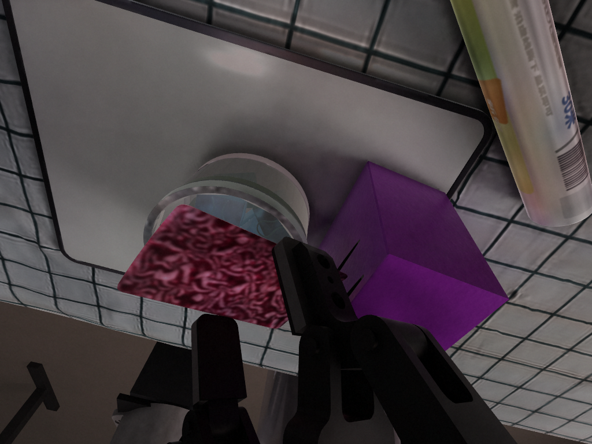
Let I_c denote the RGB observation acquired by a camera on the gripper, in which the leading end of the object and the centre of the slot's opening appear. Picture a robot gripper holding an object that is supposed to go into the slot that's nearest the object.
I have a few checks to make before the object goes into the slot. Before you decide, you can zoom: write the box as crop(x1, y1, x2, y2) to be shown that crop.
crop(50, 94, 400, 444)
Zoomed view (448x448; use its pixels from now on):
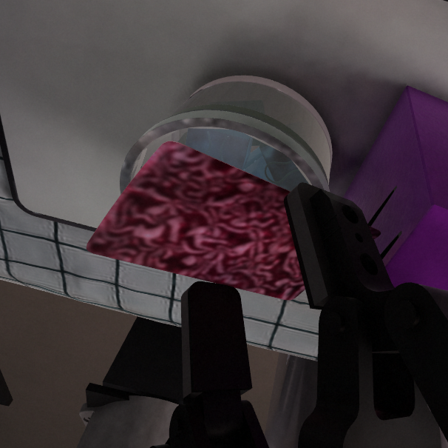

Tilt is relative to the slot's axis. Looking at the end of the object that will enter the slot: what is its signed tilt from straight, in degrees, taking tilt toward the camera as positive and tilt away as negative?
-27°

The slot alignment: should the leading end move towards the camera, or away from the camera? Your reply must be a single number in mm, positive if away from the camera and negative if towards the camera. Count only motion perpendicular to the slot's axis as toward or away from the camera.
0

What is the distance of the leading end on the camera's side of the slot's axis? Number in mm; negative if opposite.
0

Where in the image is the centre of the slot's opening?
(364, 278)

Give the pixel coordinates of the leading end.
(334, 268)

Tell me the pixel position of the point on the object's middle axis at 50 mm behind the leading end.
(229, 232)

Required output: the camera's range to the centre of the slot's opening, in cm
17.2 cm

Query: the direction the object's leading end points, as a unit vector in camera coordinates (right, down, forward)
[0.74, 0.39, 0.55]

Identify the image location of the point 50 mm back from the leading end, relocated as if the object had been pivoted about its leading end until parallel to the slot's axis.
(217, 228)

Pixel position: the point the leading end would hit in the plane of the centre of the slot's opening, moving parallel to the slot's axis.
(364, 278)

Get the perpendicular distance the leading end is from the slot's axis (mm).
0 mm
